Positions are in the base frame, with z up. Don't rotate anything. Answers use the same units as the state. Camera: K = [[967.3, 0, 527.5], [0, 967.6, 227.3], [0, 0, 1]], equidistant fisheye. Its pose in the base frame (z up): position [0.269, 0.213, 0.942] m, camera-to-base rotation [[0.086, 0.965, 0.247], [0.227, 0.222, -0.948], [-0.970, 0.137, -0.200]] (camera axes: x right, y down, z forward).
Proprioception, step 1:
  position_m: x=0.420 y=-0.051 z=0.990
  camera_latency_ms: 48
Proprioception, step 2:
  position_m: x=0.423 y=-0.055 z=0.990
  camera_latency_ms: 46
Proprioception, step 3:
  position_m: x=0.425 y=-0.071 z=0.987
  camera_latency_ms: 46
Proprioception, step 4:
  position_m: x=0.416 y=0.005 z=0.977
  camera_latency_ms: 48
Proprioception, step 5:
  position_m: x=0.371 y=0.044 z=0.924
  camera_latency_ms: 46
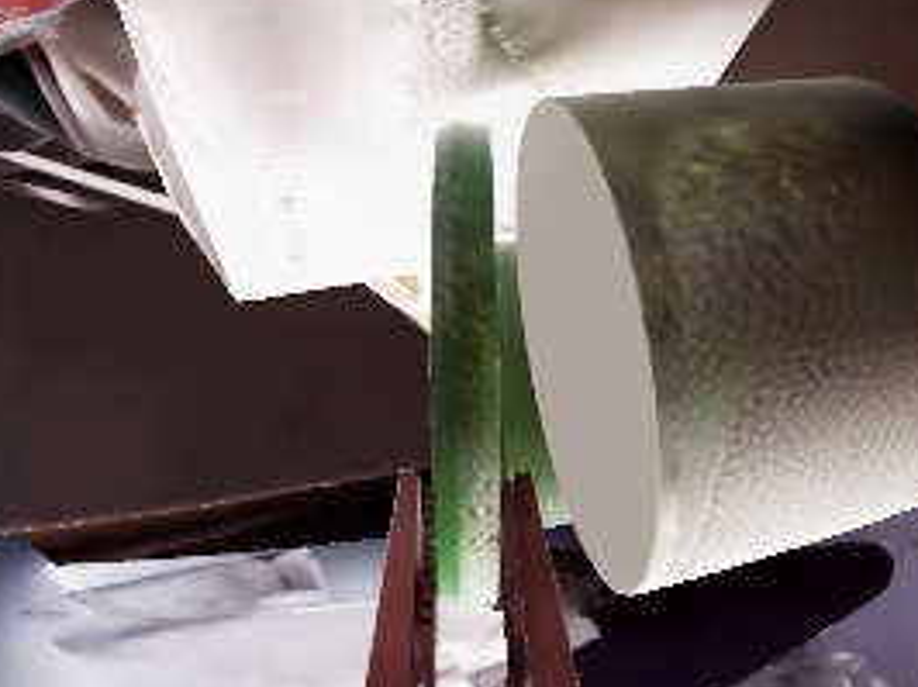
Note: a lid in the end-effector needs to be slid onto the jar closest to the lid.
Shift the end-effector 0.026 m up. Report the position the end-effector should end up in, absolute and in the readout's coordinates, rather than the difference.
x=0.371 y=0.044 z=0.950
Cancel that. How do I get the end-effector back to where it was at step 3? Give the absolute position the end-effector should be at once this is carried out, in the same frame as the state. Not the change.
x=0.425 y=-0.071 z=0.987
